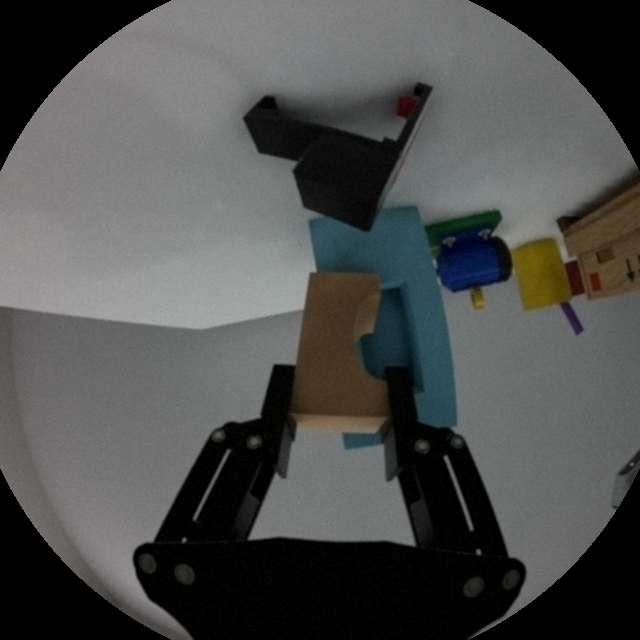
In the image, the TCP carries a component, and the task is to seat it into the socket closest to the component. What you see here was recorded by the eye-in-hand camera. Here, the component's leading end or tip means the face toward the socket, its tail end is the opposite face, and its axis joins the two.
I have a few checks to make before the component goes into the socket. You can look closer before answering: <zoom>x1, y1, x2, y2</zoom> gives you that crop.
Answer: <zoom>180, 280, 470, 570</zoom>
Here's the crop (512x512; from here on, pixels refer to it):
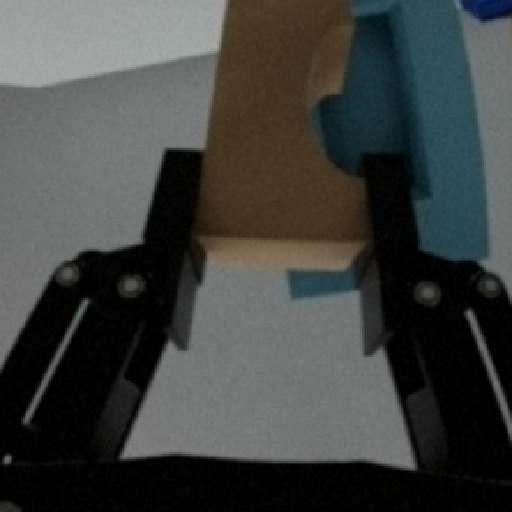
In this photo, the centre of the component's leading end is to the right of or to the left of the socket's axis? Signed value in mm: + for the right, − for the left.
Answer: -24.8
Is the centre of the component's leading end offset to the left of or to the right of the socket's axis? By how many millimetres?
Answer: 24.8 mm left
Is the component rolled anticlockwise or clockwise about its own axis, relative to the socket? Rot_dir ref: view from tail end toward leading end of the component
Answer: Clockwise
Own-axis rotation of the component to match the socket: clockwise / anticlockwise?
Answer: Anticlockwise
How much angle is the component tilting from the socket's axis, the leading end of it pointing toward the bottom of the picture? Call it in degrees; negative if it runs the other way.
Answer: 31.4
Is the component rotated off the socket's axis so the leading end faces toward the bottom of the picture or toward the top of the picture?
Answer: Down
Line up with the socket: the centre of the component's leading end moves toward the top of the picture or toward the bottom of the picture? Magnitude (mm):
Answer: 10.8 mm up
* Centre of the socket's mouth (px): [370, 107]
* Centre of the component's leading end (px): [284, 152]
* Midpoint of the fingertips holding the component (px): [282, 184]
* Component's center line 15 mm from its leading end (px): [285, 123]
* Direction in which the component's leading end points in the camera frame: [0.06, 0.59, 0.81]
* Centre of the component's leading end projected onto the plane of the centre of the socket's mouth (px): [284, 146]
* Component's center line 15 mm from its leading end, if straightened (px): [283, 159]
